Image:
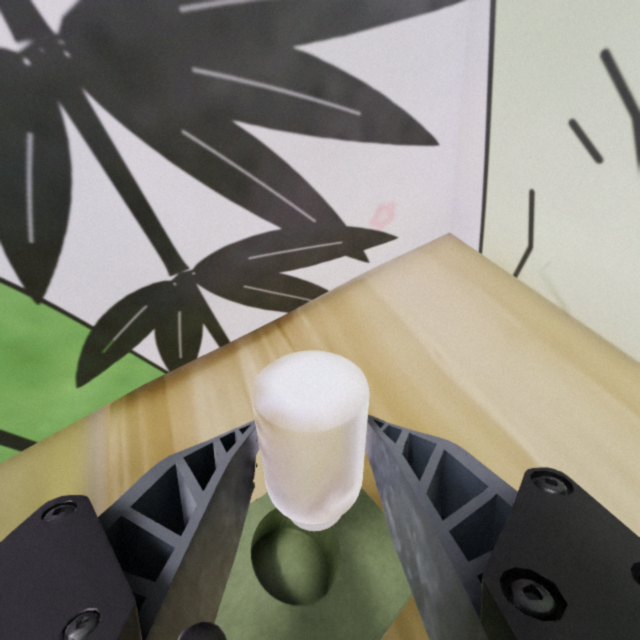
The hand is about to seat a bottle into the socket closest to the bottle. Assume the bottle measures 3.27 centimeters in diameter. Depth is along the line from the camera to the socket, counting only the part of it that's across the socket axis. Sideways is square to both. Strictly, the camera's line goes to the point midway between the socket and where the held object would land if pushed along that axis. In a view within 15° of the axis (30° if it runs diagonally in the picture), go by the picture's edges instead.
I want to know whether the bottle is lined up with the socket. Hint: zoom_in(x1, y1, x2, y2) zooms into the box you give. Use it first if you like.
zoom_in(140, 290, 490, 640)
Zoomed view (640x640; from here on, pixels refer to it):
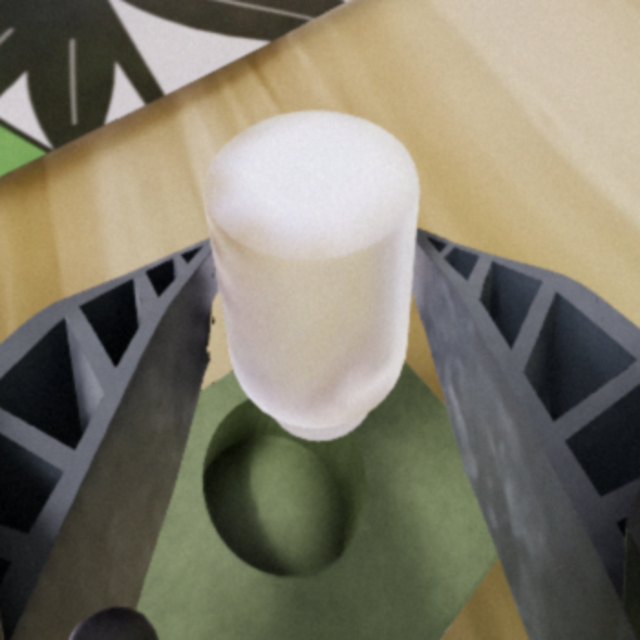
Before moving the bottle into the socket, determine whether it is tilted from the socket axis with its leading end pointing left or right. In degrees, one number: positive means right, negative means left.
+13
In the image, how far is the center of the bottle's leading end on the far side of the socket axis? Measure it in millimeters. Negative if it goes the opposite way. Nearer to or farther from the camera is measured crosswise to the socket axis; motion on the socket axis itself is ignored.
+1.4
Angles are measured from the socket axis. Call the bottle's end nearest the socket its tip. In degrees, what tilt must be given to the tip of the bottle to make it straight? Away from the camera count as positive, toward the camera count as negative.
-7°
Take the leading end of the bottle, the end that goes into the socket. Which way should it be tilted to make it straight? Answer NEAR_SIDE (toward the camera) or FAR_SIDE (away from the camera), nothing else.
NEAR_SIDE
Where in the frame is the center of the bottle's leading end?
(320, 382)
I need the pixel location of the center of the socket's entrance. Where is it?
(286, 473)
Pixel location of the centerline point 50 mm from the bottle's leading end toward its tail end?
(312, 199)
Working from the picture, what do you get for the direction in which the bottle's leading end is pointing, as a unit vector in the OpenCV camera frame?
[0.02, 0.85, 0.52]
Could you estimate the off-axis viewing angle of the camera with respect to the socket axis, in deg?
28°
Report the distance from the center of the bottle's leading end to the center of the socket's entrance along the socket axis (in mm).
31.7 mm
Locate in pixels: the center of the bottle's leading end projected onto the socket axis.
(320, 390)
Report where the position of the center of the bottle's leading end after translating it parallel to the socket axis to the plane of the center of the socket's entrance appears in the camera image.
(286, 466)
